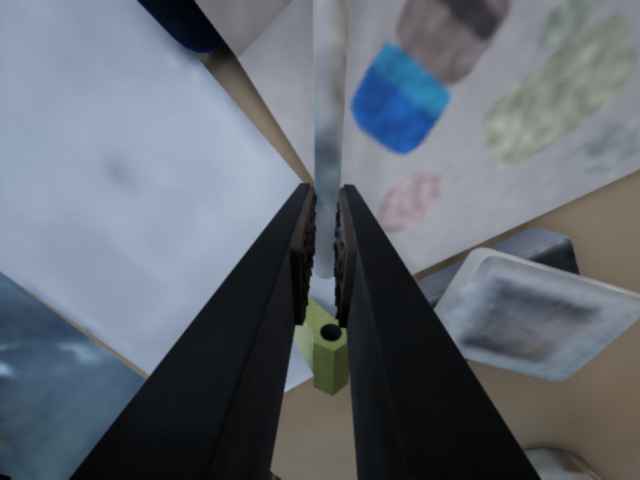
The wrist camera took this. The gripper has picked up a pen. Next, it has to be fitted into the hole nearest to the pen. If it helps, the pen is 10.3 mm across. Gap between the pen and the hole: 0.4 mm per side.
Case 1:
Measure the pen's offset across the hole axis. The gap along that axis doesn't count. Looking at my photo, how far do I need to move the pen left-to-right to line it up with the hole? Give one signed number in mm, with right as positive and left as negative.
+3.3 mm
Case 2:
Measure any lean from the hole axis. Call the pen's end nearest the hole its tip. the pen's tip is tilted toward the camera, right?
no
